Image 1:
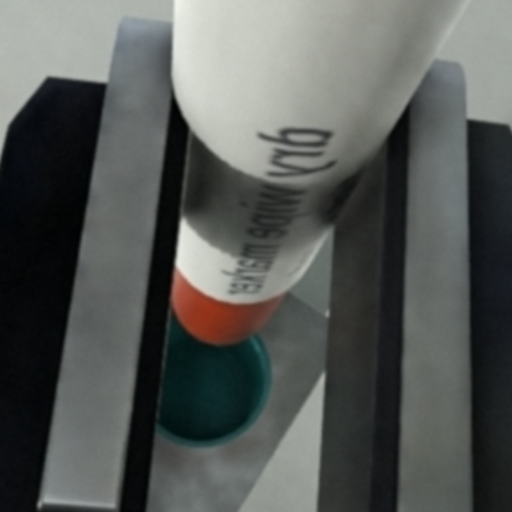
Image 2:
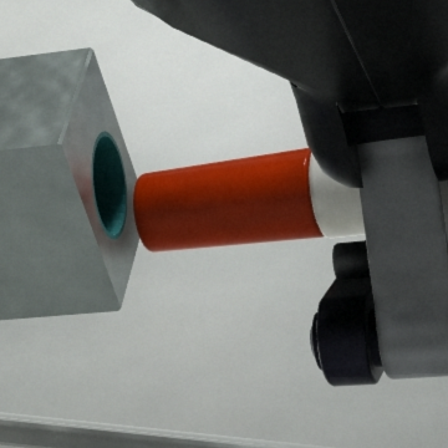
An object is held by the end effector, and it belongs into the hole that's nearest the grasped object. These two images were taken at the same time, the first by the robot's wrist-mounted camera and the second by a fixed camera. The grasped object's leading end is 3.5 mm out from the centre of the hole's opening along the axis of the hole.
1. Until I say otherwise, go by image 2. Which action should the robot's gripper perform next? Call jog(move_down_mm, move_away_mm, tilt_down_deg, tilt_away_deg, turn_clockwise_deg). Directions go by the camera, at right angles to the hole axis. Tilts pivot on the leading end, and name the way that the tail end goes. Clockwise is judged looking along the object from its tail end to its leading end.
jog(-6.0, -10.1, 1, 2, 0)
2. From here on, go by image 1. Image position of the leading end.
[223, 293]
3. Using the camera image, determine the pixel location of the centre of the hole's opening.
[203, 375]
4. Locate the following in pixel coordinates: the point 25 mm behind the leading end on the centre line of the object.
[236, 251]
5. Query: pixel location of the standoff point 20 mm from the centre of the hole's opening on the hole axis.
[212, 346]
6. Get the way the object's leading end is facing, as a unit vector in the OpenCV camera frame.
[-0.17, 0.39, 0.90]
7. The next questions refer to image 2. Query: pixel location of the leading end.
[146, 213]
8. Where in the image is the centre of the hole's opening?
[109, 185]
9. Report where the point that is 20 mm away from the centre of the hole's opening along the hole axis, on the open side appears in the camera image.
[211, 175]
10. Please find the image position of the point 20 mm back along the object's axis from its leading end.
[244, 201]
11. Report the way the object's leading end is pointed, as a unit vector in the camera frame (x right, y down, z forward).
[-0.92, 0.13, 0.36]
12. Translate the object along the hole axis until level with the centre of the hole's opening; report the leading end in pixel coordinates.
[129, 214]
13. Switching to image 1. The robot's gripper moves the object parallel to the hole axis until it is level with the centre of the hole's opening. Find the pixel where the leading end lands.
[221, 299]
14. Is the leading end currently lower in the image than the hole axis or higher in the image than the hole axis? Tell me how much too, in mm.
12 mm higher
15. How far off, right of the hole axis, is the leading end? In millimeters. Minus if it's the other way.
+2
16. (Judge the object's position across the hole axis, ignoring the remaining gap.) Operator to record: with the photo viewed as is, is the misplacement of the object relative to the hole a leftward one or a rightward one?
Rightward
